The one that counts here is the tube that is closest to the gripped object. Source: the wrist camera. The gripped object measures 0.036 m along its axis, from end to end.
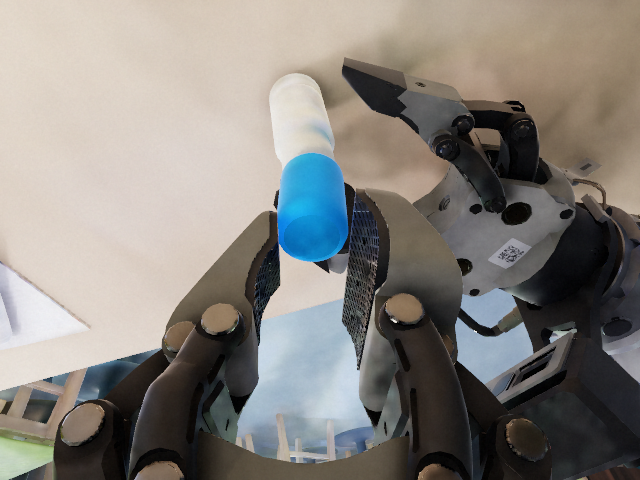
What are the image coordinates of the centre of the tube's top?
(310, 171)
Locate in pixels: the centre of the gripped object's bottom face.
(312, 180)
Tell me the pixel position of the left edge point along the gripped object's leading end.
(281, 185)
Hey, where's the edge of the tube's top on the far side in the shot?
(314, 191)
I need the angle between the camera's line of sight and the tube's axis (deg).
38°
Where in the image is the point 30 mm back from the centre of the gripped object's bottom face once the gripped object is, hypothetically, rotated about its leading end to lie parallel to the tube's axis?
(323, 236)
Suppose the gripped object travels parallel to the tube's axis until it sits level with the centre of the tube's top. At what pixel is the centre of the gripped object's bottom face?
(310, 171)
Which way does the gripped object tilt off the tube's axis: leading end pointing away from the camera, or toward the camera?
Away
